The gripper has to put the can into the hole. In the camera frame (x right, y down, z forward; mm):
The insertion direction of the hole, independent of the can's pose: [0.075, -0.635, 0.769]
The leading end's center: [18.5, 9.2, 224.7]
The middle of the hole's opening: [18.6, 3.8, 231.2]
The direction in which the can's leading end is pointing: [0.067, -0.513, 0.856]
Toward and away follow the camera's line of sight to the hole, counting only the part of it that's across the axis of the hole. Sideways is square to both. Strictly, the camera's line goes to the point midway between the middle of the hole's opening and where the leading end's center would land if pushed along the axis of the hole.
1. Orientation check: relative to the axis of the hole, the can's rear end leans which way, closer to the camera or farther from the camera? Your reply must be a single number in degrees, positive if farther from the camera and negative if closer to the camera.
-9
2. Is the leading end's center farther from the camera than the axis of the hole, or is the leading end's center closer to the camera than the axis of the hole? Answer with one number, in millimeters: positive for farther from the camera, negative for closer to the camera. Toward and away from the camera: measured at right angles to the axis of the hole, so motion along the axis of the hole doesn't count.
0
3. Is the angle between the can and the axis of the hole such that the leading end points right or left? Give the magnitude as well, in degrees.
Left, 1°
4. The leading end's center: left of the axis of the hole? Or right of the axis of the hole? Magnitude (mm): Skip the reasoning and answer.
Right, 1 mm
